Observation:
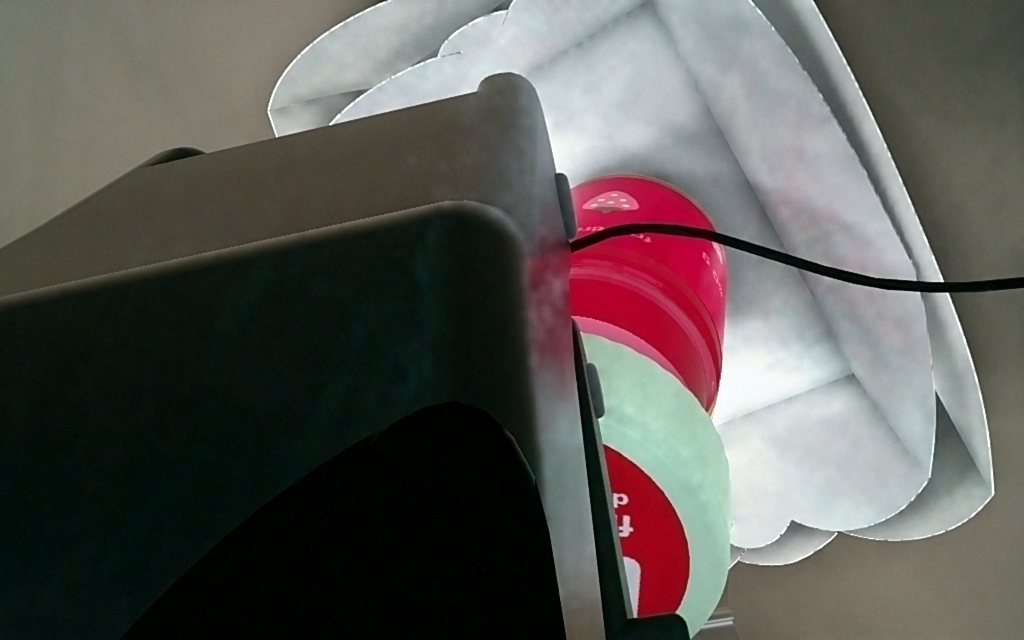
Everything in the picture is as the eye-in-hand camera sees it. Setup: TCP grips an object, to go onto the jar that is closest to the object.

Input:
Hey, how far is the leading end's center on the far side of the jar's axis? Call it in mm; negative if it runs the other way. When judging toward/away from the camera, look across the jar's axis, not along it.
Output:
-2.6
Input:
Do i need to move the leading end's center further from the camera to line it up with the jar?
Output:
Yes
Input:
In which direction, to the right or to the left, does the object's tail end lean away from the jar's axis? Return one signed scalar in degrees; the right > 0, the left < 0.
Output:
2
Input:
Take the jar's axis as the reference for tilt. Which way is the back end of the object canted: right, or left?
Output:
It's canted right.
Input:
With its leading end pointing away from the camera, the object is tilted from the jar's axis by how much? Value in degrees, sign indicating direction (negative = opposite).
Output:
0
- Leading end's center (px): (556, 477)
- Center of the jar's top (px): (570, 432)
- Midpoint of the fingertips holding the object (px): (546, 445)
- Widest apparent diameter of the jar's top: 262 px
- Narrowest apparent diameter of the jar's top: 216 px
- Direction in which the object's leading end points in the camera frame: [0.22, -0.43, 0.87]
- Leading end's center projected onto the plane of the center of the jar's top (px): (576, 421)
